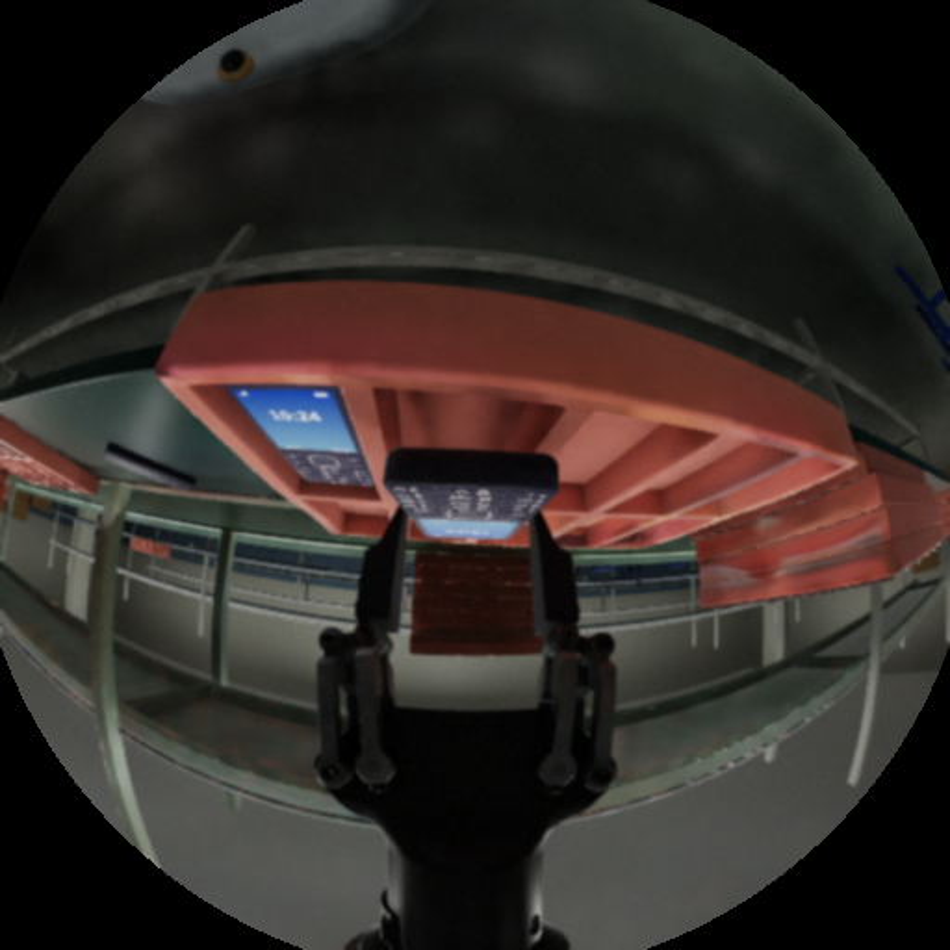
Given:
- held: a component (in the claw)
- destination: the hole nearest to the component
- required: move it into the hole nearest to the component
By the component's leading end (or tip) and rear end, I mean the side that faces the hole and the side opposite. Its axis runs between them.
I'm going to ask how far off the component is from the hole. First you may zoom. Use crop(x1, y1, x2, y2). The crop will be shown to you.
crop(290, 210, 750, 670)
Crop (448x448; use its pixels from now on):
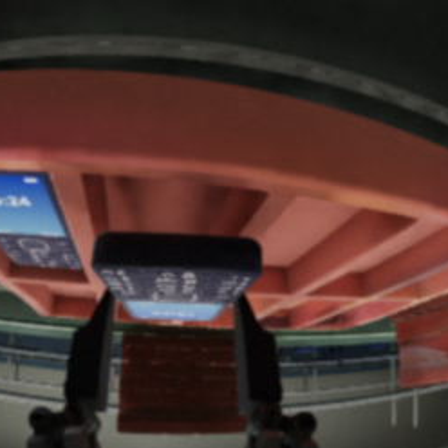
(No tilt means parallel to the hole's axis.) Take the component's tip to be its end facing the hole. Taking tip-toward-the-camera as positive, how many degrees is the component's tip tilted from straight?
3 degrees
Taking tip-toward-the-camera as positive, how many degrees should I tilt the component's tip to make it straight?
-3 degrees
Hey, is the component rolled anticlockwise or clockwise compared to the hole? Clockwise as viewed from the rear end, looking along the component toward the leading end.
anticlockwise
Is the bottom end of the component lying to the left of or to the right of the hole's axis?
right
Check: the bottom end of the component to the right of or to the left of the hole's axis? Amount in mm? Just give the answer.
8.3 mm right
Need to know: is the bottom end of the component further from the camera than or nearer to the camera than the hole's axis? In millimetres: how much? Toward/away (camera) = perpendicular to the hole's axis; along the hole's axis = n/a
Unclear from this view: somewhere between 9.0 mm nearer and 3.0 mm further. I'd look again from closer, or from another side.
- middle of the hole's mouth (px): (159, 253)
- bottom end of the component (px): (175, 278)
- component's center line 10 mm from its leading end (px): (174, 298)
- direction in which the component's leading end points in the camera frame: [0.03, -0.95, 0.30]
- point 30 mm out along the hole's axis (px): (157, 311)
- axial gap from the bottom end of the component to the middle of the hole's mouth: 13.7 mm
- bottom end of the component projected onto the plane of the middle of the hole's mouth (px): (176, 252)
